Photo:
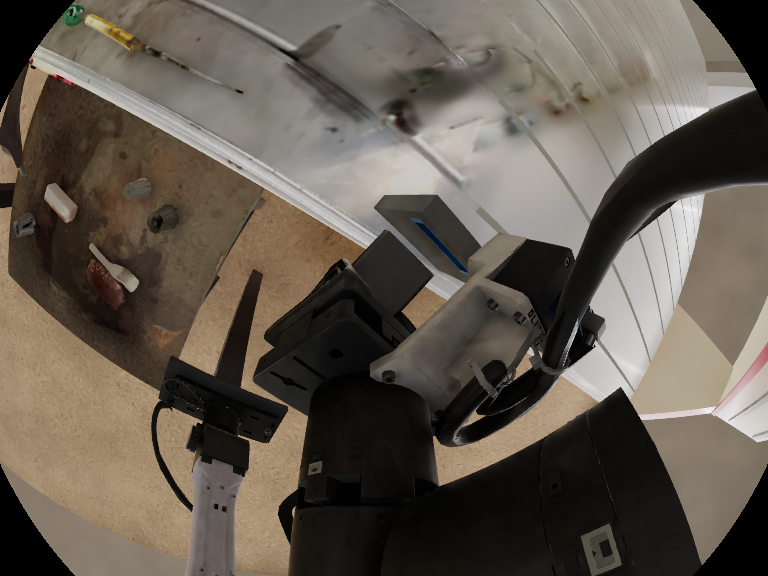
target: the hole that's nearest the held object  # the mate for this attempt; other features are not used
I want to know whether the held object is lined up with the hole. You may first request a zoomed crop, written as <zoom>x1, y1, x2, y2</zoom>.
<zoom>340, 140, 520, 320</zoom>
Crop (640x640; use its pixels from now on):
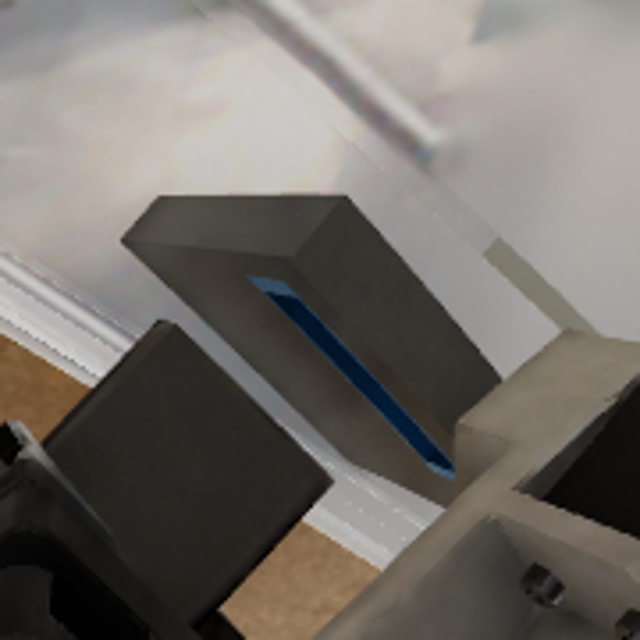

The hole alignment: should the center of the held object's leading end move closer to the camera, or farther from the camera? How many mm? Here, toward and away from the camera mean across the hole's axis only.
Can't tell exactly from this view: probably between 14.0 mm closer and 1.0 mm farther. A closer look or another angle would help.

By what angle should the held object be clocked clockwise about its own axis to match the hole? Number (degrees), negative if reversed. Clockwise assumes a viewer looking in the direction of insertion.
0

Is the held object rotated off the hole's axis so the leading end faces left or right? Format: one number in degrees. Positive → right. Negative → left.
1
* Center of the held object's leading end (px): (251, 401)
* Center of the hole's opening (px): (367, 386)
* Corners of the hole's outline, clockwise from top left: (263, 291), (297, 297), (463, 476), (425, 460)
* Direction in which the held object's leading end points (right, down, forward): [0.65, -0.76, -0.01]
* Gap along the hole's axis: 17.8 mm
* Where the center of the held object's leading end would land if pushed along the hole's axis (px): (303, 338)
